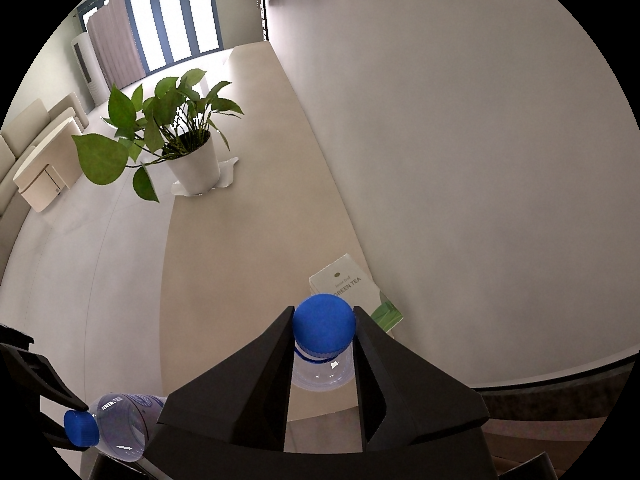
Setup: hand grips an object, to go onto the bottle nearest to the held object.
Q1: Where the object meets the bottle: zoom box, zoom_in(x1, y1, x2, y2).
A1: zoom_in(270, 270, 380, 380)
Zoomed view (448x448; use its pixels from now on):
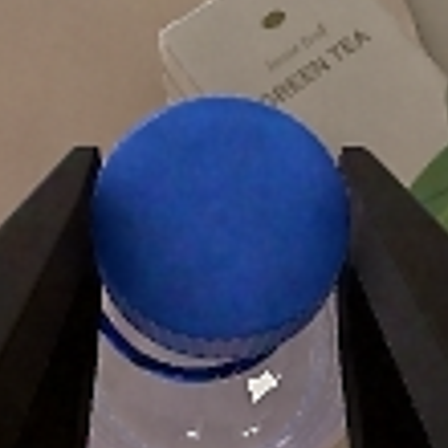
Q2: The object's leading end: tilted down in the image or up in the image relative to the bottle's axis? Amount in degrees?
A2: 3° down
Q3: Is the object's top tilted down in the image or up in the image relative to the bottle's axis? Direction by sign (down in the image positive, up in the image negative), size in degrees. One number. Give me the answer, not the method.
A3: -3
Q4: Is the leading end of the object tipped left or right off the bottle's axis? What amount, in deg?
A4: 1° left
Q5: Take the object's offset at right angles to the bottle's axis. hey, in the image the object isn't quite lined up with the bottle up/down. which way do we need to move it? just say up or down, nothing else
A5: down
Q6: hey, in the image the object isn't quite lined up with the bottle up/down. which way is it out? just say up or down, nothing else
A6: up
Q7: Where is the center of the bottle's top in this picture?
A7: (194, 260)
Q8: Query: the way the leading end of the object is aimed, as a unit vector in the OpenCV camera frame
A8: [0.00, 0.59, 0.80]
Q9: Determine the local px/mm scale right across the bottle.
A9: 8.1
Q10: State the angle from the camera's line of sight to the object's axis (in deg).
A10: 15
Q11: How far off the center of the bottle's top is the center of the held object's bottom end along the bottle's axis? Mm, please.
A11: Hard to tell when looking along the axis: roughly 0 to 6 mm. A side view would settle it.
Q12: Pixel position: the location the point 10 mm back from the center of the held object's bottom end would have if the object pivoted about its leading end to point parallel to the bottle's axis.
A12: (219, 223)
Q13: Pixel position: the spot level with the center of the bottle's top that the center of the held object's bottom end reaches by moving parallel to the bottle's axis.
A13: (218, 246)
